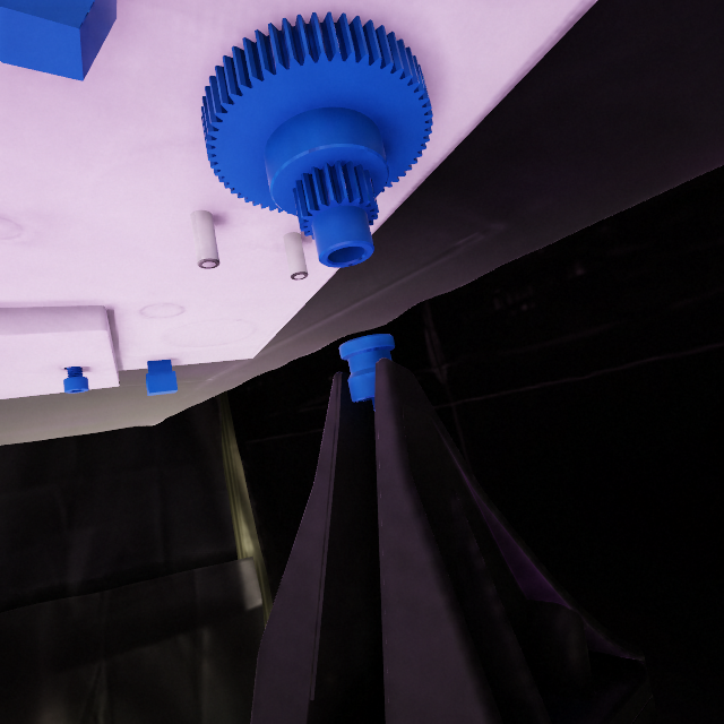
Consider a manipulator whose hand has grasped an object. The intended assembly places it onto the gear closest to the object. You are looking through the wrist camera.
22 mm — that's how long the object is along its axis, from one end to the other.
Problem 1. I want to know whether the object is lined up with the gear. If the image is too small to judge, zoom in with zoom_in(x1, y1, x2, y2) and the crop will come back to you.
zoom_in(260, 220, 460, 420)
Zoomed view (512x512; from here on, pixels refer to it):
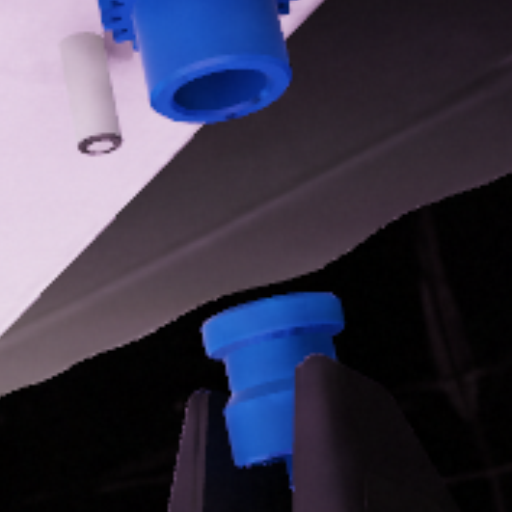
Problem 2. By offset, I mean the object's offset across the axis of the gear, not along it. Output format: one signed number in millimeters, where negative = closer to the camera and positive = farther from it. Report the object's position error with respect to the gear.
1.7
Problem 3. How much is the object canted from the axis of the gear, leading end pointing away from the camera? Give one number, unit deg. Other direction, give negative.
-1
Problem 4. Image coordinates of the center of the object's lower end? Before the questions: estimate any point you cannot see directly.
[270, 311]
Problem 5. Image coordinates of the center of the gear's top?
[221, 94]
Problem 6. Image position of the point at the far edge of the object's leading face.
[272, 323]
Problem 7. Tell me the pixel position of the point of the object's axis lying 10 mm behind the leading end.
[290, 406]
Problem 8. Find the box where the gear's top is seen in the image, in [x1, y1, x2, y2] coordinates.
[150, 58, 293, 125]
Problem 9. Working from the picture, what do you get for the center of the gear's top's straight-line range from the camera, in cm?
11.4 cm
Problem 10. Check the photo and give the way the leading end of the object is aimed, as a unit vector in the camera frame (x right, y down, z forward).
[-0.21, -0.97, 0.14]
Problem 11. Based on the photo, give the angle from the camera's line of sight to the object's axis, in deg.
79°
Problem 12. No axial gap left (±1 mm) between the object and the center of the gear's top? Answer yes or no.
No
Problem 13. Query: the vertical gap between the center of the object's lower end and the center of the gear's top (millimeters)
23.4 mm
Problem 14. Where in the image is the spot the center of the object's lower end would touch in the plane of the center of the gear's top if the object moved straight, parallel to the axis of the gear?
[225, 100]
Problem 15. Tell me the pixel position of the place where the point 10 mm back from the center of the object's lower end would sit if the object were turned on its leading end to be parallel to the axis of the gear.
[290, 405]
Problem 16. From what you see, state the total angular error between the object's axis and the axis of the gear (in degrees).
1°
